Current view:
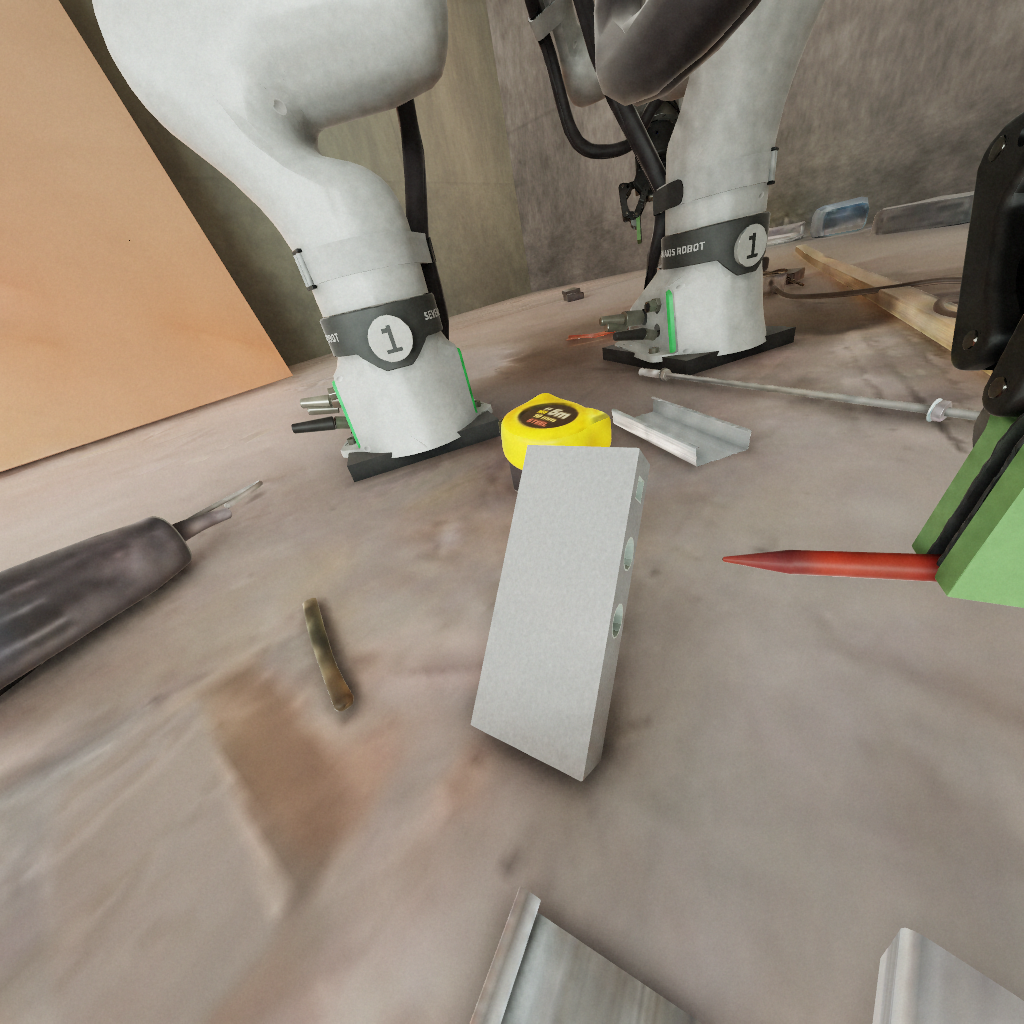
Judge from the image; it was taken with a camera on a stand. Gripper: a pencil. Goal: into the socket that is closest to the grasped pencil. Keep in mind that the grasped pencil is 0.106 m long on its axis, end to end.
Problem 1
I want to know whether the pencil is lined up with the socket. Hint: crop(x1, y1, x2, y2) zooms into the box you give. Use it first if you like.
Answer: crop(570, 420, 860, 710)
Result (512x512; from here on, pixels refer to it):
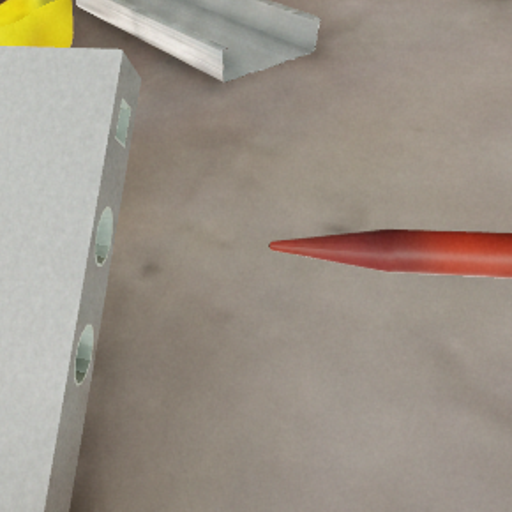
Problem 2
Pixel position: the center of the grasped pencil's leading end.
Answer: x=268, y=245
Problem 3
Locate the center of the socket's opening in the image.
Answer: x=104, y=236
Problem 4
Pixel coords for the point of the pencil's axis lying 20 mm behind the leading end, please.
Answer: x=407, y=251
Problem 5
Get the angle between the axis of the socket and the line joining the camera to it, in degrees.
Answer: 76
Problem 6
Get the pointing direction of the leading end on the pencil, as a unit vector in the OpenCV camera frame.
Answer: [-0.90, 0.01, 0.44]
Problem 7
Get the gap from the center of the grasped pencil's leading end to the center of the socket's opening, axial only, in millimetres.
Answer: 29
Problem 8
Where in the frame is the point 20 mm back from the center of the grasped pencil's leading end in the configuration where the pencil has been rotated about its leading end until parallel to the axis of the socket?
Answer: x=408, y=267
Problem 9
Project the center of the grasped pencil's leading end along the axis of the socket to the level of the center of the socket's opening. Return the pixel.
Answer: x=103, y=219
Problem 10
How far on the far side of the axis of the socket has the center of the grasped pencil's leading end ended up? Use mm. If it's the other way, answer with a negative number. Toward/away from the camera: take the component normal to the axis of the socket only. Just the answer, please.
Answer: -3
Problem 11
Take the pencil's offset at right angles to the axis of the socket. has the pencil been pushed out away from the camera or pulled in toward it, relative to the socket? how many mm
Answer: pulled in toward the camera, 3 mm
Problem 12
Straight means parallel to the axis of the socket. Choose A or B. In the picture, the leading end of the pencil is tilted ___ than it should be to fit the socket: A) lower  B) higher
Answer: A
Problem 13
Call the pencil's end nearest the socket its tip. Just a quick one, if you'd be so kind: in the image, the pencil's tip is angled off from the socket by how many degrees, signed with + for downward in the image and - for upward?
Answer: +8°
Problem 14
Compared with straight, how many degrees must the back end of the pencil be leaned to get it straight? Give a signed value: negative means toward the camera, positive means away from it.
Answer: -5°
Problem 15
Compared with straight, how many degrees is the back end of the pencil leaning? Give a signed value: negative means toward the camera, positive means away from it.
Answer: +5°
